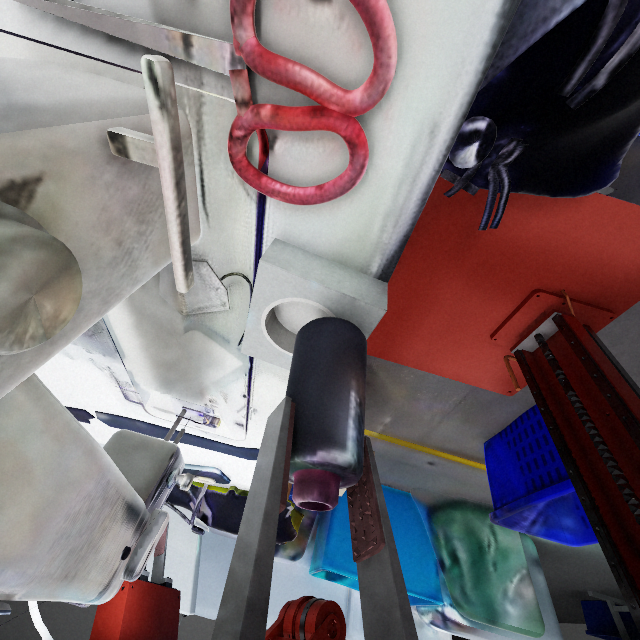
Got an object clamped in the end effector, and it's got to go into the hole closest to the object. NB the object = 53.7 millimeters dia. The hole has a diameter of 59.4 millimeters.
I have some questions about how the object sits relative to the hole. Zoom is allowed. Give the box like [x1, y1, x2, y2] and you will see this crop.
[190, 220, 540, 570]
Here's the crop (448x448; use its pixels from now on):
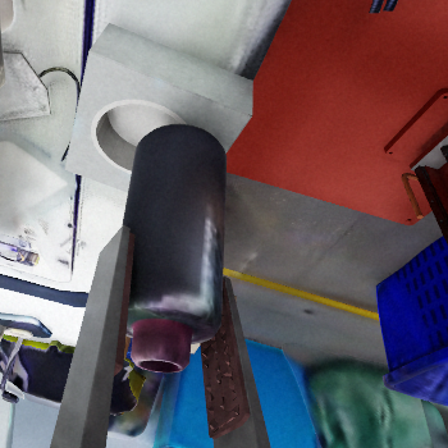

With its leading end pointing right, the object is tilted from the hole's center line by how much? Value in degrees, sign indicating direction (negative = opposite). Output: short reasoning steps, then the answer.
Leading end at (180, 155)
50 mm back along its center line: (173, 229)
If it were straight, that would be at (164, 227)
The difference has a component of 9.2 px right
At about 2.04 px/mm, that's 9.2 / 2.04 = 4.5 mm
Its tail end leans asin(4.5 / 50) = 5° that way, so its leading end points left
Answer: -5
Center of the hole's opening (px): (142, 142)
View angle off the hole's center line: 46°
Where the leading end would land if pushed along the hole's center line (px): (182, 148)
